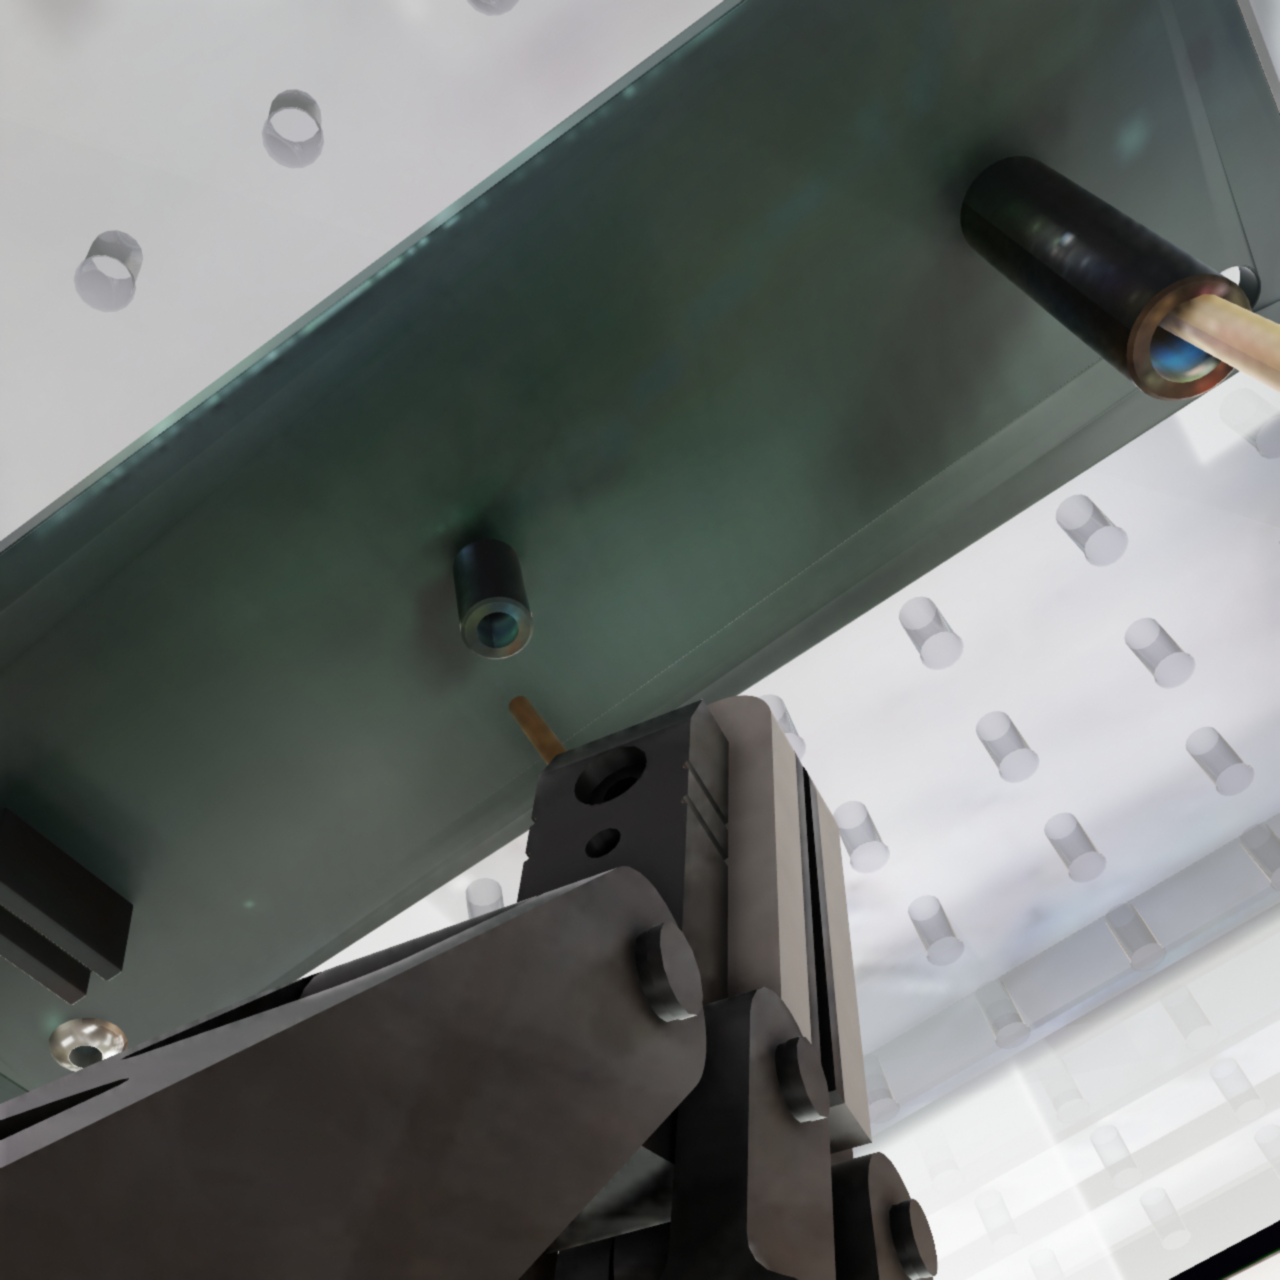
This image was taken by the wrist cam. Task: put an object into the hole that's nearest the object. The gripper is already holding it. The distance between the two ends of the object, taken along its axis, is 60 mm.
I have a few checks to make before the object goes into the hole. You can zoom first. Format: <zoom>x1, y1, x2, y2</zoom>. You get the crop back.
<zoom>410, 600, 660, 850</zoom>
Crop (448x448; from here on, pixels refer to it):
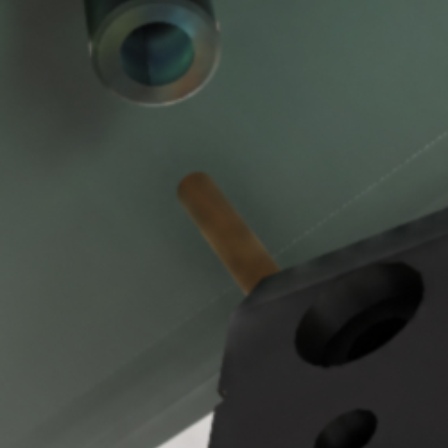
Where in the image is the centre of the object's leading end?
(195, 189)
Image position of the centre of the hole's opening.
(157, 54)
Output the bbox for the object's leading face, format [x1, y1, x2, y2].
[175, 170, 214, 207]
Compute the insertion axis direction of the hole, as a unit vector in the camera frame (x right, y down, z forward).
[-0.17, -0.52, 0.84]
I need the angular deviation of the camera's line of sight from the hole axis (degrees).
32°
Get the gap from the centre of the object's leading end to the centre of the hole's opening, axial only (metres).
0.0042 m
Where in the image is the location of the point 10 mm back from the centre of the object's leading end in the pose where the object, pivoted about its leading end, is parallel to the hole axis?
(212, 285)
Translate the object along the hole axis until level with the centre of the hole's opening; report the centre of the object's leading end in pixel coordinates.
(188, 151)
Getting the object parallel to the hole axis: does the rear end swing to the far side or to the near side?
far side
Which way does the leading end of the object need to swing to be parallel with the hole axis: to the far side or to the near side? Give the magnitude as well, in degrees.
near side, 8°
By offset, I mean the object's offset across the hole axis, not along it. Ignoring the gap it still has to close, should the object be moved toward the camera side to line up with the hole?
Yes
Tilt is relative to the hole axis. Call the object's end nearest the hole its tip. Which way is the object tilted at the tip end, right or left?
Left
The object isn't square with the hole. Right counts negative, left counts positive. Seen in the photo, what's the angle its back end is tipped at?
-12°
